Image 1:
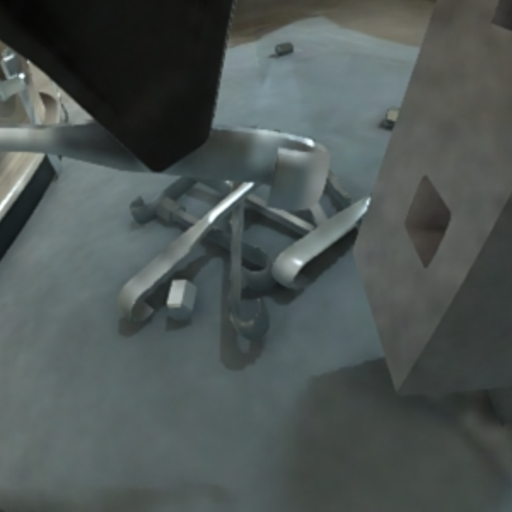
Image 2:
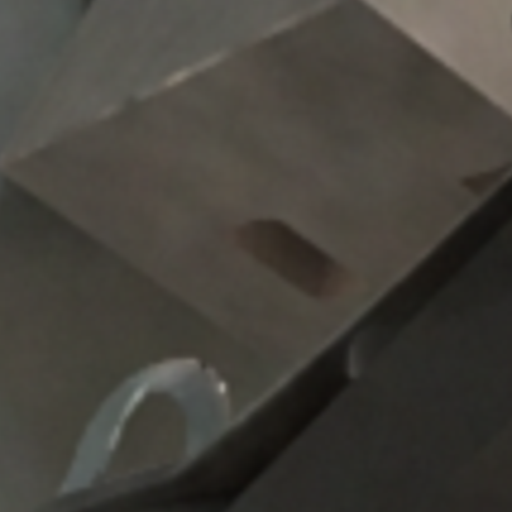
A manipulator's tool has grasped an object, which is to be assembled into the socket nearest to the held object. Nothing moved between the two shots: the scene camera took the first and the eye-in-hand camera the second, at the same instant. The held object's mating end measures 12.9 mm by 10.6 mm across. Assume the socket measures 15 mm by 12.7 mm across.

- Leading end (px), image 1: (324, 177)
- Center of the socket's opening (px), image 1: (425, 220)
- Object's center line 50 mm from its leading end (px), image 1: (47, 147)
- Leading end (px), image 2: (192, 372)
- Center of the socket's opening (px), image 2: (295, 259)
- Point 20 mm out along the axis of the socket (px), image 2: (220, 412)
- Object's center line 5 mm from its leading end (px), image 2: (171, 412)
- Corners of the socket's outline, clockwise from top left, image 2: (218, 231), (272, 214), (374, 288), (316, 302)
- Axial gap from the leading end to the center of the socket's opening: 19.1 mm
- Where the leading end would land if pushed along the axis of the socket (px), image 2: (266, 226)
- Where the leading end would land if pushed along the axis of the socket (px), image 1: (420, 190)

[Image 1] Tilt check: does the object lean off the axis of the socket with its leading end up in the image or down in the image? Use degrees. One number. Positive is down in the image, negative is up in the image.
3

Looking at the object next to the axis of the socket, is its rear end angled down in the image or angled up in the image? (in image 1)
Up

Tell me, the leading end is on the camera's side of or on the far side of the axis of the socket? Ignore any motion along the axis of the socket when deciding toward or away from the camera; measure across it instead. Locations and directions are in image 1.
Far side

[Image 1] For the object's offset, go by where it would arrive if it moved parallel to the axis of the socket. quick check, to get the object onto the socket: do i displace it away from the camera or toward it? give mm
toward the camera, 3.8 mm

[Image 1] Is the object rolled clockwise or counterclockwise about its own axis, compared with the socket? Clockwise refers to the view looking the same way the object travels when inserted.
Counterclockwise

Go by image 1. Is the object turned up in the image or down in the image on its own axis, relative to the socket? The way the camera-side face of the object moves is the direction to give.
Up

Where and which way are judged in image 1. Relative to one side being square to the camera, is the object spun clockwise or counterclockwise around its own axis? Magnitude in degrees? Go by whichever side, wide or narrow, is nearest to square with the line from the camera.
Clockwise, 18°

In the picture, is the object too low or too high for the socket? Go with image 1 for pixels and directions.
It's too high in the picture.

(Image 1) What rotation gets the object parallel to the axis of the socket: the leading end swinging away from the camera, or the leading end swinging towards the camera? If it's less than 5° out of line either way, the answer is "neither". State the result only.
neither
